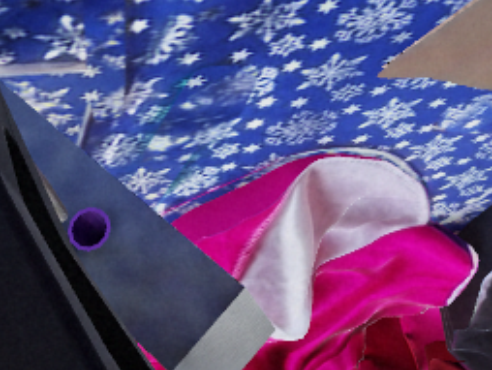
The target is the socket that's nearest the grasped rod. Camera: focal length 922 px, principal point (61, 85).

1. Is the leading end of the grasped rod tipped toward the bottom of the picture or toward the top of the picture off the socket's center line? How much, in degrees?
Unclear from this view: somewhere between 30 degrees up and 18 degrees down. A closer look or another angle would help.
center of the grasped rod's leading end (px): (63, 217)
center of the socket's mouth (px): (89, 228)
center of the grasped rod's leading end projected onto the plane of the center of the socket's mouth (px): (77, 229)

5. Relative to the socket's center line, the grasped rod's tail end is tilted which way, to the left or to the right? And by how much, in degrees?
Hard to tell from this view: somewhere between 23 degrees left and 25 degrees right. A closer look or another angle would help.
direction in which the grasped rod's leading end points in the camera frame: [0.31, 0.49, 0.81]
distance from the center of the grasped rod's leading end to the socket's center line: 2.8 mm
